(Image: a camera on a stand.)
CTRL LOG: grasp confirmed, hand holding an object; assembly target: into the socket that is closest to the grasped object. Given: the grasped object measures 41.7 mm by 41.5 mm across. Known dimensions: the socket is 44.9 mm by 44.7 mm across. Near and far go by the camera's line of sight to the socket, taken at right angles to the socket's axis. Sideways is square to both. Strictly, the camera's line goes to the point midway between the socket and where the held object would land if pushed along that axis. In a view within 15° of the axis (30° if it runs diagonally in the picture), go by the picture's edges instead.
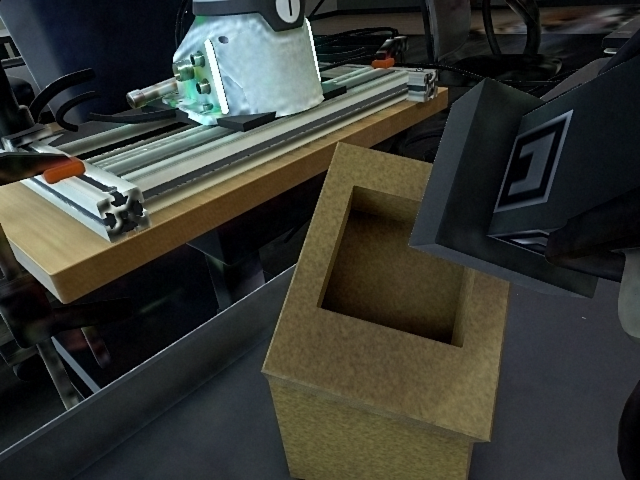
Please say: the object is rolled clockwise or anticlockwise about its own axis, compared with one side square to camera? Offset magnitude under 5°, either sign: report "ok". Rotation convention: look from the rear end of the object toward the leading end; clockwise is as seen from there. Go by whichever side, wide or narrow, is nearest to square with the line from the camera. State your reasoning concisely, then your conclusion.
Across its leading end, its midline runs from (477, 270) to (518, 129)
Square to the camera, that would run from (517, 272) to (479, 126)
So it's rolled about 33° clockwise
Answer: clockwise
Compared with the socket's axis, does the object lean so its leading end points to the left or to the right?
left
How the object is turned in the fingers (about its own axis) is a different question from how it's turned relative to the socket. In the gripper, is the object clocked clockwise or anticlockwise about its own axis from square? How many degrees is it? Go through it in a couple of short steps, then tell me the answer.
Across its leading end, its midline runs from (477, 270) to (518, 129)
Square in the fingers, that would run from (476, 270) to (519, 130)
So it's rolled about 1° anticlockwise
Answer: 1° anticlockwise
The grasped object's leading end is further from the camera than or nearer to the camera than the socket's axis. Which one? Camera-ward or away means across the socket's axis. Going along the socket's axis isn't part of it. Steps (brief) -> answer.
Leading end at (498, 199), socket at (403, 260)
Gap along the axis ≈ 24.3 mm
Pushed straight in, it lands at (472, 235)
Its miss has a component of 54.3 px further from the camera
Scale that way ≈ 2.8 px/mm
Offset = 54.3 / 2.8 = 19.4 mm
Answer: further
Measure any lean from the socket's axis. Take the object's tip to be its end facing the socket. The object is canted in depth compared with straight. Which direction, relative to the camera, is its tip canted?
Away from the camera
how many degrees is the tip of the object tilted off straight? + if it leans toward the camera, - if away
-13°
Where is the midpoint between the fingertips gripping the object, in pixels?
(615, 179)
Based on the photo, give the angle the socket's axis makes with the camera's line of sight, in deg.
24
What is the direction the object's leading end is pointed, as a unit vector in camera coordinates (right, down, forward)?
[-0.15, 0.05, 0.99]
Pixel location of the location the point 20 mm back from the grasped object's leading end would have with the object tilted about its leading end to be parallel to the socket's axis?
(527, 157)
